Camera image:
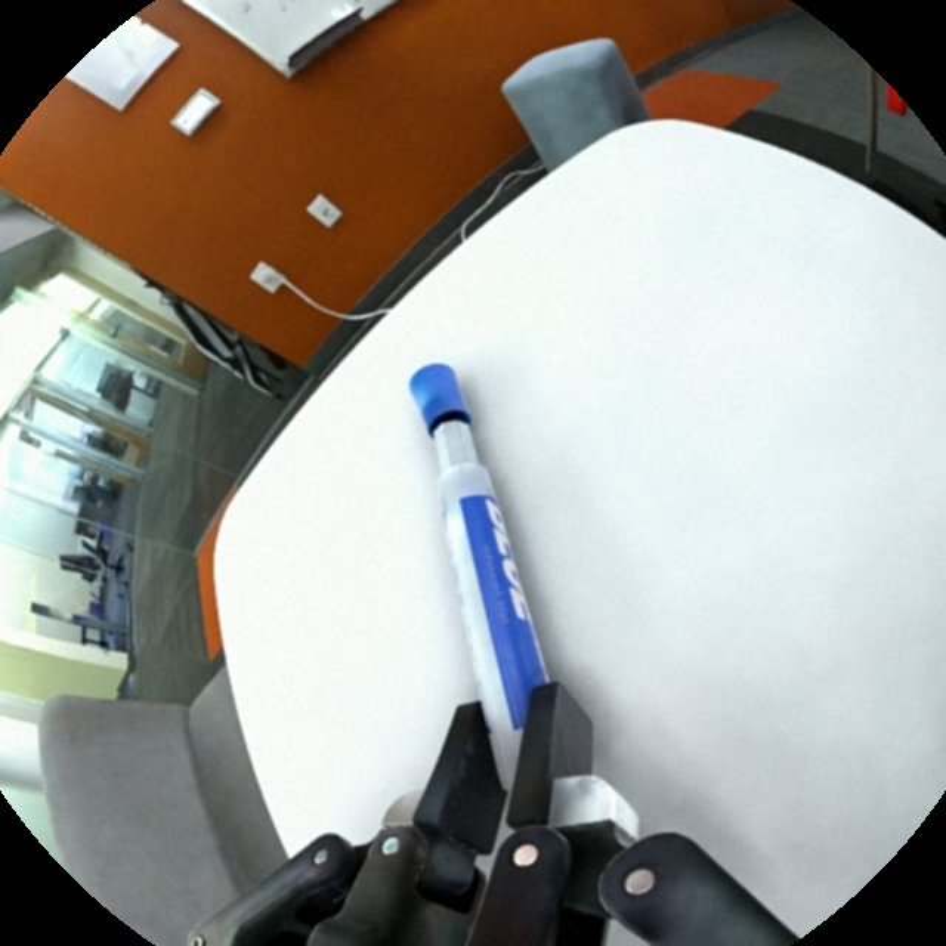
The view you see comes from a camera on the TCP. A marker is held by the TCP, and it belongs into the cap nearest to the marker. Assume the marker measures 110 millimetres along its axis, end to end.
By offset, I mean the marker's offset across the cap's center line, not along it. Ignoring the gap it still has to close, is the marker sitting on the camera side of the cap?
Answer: No

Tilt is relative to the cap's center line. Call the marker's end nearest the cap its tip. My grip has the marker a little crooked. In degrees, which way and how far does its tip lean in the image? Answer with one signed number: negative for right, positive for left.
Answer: -6.1°
